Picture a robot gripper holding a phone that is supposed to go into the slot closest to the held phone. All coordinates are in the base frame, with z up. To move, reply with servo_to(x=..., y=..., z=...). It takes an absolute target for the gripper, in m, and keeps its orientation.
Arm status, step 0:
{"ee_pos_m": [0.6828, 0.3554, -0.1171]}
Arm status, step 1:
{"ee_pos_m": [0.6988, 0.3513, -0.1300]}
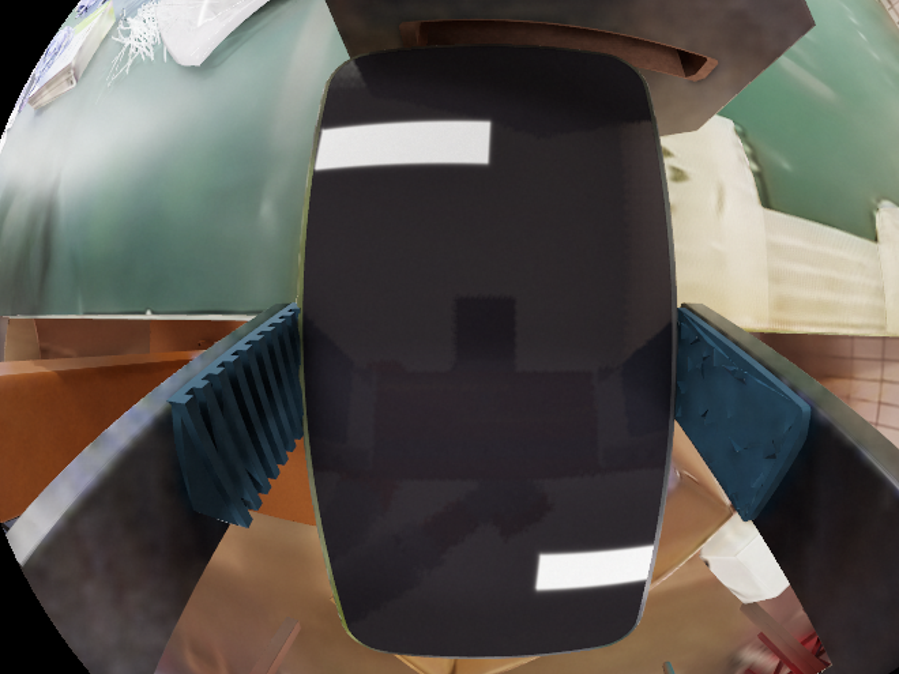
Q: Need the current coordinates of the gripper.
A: [0.6988, 0.3513, -0.1300]

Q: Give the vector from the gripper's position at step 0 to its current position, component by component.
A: [0.0160, -0.0041, -0.0129]
